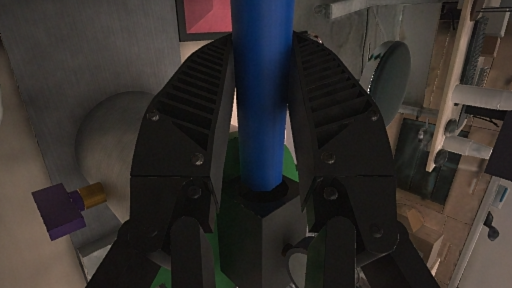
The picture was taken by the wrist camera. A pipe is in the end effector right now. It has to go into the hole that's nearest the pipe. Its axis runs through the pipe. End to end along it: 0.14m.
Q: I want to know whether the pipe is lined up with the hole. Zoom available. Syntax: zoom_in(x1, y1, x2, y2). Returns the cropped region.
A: zoom_in(150, 0, 390, 240)
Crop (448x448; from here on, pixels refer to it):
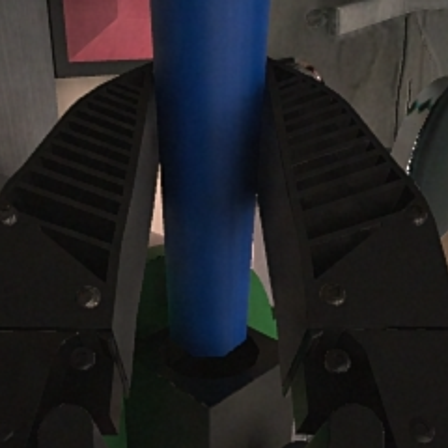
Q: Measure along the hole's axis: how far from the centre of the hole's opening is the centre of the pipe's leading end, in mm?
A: 5.0 mm
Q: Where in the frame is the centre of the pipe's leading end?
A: (207, 330)
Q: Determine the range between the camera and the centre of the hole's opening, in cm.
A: 15.9 cm
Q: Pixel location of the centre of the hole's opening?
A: (209, 349)
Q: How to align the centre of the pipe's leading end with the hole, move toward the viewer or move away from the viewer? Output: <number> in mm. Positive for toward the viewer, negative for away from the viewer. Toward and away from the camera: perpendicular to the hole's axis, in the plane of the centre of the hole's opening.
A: 2.6
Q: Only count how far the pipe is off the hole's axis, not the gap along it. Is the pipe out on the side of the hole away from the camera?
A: Yes
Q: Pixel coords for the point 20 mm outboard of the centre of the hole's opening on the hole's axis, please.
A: (210, 289)
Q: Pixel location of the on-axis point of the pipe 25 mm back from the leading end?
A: (208, 265)
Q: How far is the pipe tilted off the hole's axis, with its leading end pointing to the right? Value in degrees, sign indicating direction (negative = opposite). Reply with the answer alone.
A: 0
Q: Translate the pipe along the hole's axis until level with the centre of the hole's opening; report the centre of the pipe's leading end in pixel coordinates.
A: (207, 345)
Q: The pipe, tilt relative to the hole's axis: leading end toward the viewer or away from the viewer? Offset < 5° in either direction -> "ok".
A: away
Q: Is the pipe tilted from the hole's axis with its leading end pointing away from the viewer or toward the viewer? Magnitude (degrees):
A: 15° away
